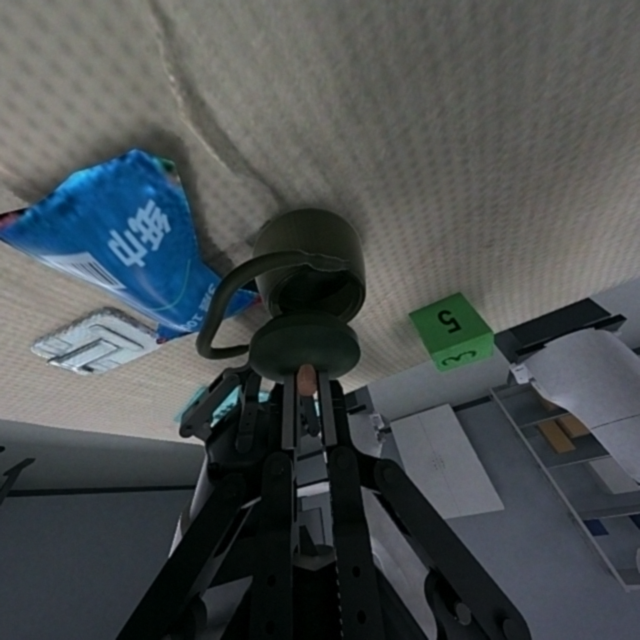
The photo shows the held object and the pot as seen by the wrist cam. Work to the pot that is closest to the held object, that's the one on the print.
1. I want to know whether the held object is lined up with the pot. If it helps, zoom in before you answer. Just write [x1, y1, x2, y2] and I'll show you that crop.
[180, 210, 430, 460]
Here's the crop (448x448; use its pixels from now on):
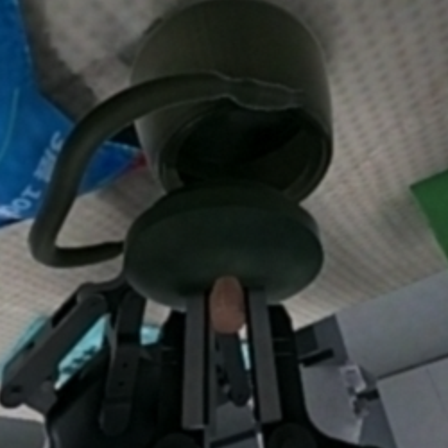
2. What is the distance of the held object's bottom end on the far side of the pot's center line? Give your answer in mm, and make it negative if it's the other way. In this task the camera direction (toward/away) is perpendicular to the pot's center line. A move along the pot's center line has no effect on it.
-7.1
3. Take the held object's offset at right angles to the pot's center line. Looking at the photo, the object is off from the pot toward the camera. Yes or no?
Yes
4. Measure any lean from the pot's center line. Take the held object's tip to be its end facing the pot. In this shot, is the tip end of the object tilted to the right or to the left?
It's tilted to the right.
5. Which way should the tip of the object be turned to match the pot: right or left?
Left
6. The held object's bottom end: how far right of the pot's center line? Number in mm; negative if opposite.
-12.7
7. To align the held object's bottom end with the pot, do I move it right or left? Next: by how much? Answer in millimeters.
Right, 12.7 mm
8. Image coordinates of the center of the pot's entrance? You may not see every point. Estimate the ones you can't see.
(246, 171)
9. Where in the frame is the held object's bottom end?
(224, 233)
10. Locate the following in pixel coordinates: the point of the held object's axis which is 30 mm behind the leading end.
(227, 312)
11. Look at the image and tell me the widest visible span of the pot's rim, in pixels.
165 px
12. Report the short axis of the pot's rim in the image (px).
114 px
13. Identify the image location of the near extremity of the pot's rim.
(237, 105)
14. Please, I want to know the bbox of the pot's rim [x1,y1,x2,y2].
[163, 104, 325, 222]
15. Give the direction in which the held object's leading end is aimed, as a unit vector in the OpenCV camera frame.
[-0.08, -0.75, 0.66]
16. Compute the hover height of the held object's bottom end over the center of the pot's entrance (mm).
34.6 mm
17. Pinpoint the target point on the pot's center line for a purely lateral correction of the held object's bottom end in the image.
(260, 238)
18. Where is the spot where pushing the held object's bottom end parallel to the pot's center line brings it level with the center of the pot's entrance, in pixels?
(214, 165)
